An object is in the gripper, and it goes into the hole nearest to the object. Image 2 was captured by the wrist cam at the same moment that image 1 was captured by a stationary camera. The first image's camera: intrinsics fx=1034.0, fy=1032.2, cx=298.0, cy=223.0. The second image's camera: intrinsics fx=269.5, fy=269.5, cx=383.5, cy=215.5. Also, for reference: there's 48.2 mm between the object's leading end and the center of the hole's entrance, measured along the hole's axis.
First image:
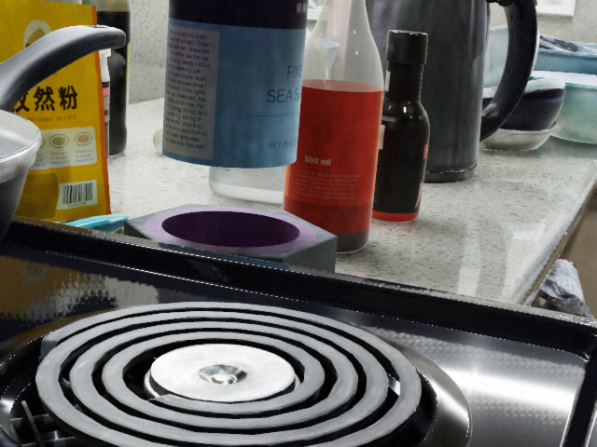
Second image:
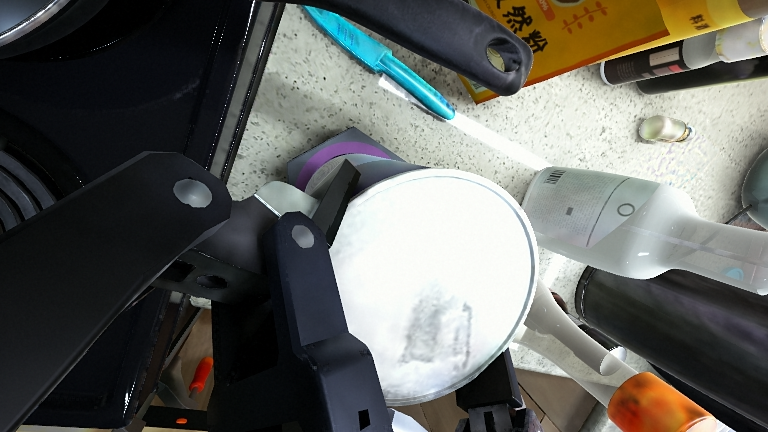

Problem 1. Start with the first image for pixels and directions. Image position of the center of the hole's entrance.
[231, 228]

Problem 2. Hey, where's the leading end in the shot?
[229, 154]

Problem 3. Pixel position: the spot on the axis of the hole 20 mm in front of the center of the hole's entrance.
[233, 197]

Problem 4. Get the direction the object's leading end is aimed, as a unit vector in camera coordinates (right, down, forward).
[-0.07, 0.97, 0.24]

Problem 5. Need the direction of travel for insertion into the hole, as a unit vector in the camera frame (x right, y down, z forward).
[-0.08, 0.97, 0.25]

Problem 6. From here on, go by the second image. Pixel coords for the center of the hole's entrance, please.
[352, 200]

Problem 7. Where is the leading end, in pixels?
[356, 207]

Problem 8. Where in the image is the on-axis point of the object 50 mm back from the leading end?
[370, 224]

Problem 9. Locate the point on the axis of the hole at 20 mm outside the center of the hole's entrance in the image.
[356, 204]

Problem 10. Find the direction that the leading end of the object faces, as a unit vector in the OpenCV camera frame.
[-0.26, -0.25, 0.93]

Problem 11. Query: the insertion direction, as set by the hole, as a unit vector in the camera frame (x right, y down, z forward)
[-0.25, -0.25, 0.93]

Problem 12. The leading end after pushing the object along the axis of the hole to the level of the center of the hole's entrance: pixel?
[348, 196]

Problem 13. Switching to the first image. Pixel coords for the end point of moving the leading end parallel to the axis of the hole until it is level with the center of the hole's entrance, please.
[224, 229]

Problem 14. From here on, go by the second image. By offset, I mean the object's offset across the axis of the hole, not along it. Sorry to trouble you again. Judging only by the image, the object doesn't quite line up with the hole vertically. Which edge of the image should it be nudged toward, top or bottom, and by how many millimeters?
Bottom, 3.9 mm

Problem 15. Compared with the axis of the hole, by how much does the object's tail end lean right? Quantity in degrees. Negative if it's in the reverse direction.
1

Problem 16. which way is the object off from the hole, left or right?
left

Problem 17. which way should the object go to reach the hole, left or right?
right

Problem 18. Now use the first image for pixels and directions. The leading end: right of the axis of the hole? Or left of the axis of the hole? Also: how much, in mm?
left, 3.9 mm
